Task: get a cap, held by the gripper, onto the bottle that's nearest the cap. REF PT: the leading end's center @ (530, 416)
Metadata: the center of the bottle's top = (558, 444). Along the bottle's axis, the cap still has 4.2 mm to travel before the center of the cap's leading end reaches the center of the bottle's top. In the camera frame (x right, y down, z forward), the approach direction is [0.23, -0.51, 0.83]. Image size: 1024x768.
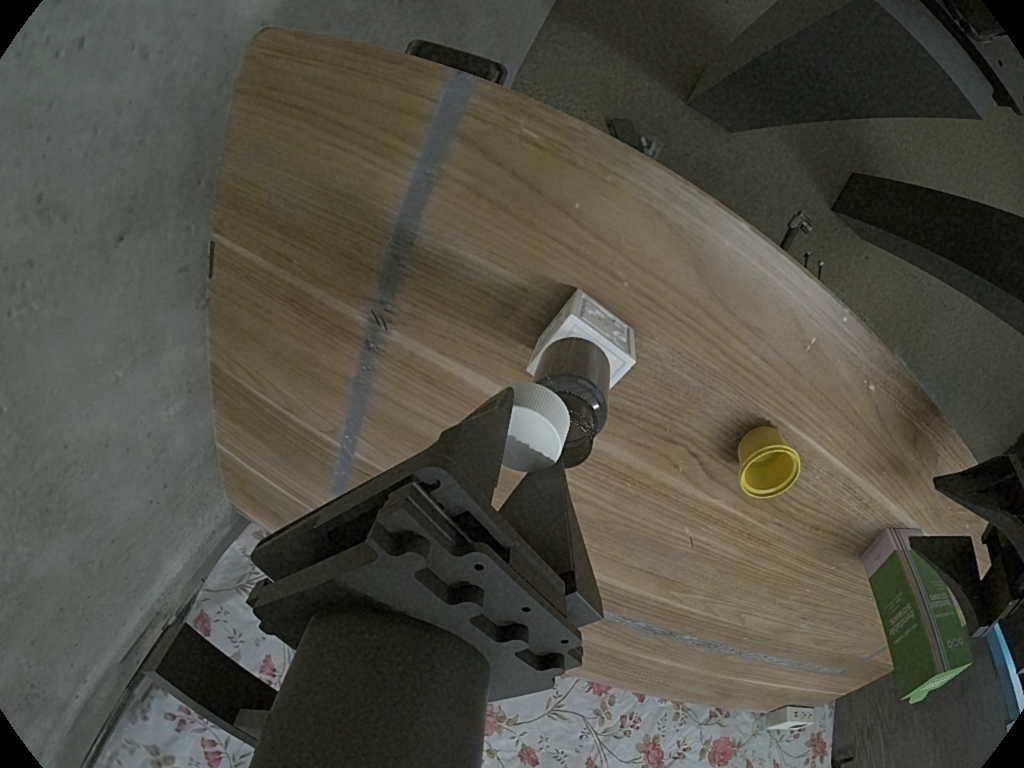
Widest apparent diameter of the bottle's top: 68 px
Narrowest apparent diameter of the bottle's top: 52 px
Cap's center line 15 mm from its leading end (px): (520, 436)
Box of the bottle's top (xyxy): [525, 417, 592, 469]
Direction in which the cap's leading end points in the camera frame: [0.30, -0.53, 0.79]
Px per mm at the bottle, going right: 2.0
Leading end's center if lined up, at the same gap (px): (557, 450)
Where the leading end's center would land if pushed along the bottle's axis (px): (531, 410)
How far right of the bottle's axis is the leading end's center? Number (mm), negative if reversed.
-16.5
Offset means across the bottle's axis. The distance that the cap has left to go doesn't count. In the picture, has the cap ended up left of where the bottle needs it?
Yes
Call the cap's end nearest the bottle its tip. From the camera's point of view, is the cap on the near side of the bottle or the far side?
The near side.
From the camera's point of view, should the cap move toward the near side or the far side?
Toward the far side.
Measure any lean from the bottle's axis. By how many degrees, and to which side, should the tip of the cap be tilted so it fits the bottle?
4° to the left
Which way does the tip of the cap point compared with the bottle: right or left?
Right
